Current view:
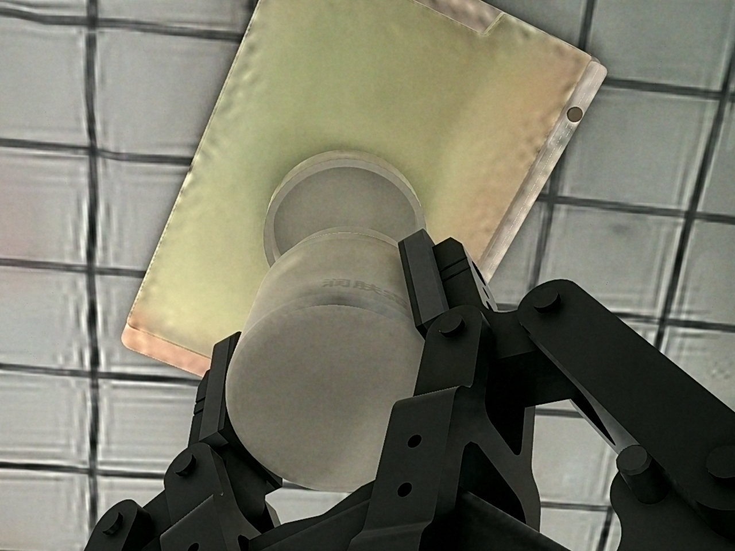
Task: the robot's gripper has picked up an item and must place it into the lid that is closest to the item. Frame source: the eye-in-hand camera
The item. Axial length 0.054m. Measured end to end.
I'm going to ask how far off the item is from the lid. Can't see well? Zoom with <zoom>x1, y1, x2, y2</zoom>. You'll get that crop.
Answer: <zoom>210, 80, 560, 430</zoom>
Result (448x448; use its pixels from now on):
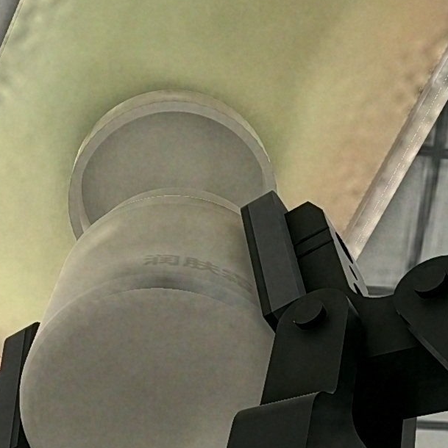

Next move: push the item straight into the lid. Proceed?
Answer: No. Tilt the item's rear end 4° right, pivoting on its leading end. Shift the item 11.5 mm toward the camera. Then push it straight in.
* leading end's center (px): [178, 280]
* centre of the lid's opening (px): [173, 204]
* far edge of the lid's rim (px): [178, 292]
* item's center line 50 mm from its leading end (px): [162, 404]
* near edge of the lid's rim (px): [168, 110]
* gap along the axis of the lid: 16.6 mm
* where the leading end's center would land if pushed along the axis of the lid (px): [177, 252]
